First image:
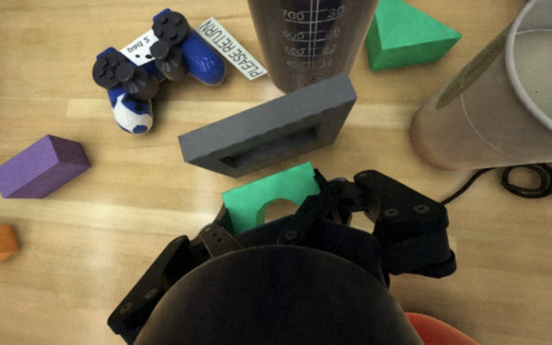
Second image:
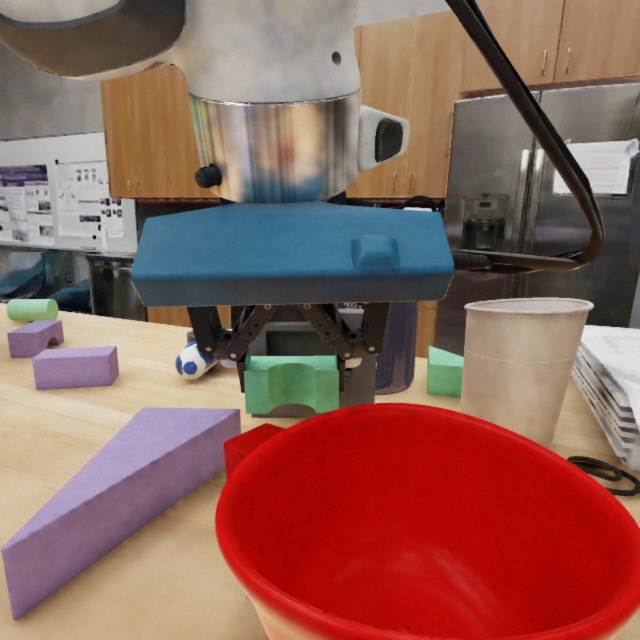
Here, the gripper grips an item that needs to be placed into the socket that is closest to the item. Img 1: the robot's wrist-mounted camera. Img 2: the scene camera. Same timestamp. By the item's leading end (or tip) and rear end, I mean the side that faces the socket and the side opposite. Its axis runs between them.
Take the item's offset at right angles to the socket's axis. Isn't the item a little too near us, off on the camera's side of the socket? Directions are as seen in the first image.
No
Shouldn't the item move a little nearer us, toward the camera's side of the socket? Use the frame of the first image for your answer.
Yes
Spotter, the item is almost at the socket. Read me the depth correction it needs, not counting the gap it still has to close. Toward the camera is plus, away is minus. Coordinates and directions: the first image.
+15 mm
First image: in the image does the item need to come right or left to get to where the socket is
right
